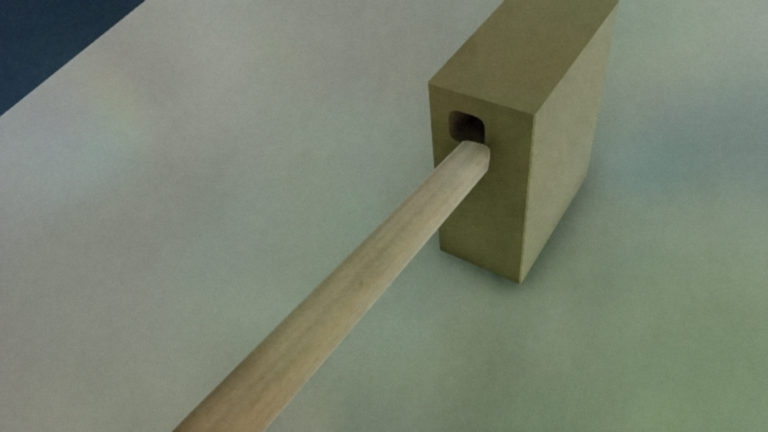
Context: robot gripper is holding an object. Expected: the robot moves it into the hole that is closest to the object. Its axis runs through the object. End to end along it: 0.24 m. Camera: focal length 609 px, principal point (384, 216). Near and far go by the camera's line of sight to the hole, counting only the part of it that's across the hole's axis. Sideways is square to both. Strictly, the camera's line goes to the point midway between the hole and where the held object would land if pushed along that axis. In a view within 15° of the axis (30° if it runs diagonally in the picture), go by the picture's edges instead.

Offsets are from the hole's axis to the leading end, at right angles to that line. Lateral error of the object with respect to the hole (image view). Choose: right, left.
Right

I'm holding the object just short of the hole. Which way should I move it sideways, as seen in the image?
Left.

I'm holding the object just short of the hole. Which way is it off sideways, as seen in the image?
Right.

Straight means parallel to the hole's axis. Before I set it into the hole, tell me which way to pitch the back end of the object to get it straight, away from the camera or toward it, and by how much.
Away from the camera by 17.3°

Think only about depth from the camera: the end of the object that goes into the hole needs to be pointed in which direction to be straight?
Toward the camera

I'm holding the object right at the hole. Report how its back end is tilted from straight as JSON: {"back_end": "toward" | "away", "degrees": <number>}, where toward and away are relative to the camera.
{"back_end": "toward", "degrees": 17.3}

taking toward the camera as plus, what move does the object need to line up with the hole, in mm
+1 mm

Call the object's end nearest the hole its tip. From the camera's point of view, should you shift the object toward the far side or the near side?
The near side
